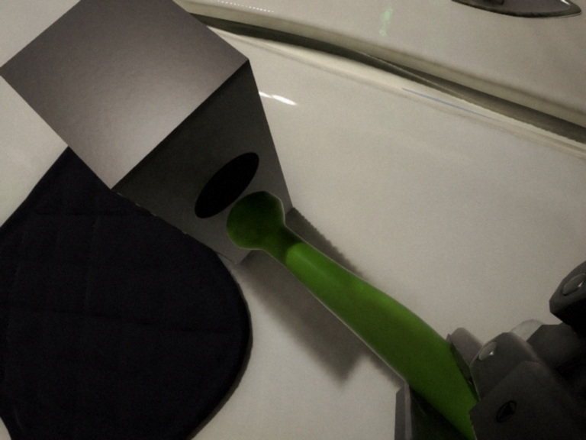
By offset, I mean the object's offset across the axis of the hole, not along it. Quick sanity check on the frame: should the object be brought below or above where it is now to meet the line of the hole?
Above

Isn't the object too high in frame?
No

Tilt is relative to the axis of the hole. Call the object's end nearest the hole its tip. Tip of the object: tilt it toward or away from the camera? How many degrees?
Away, 3°

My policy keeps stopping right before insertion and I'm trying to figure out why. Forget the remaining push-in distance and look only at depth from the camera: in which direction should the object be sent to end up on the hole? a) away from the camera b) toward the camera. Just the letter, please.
b
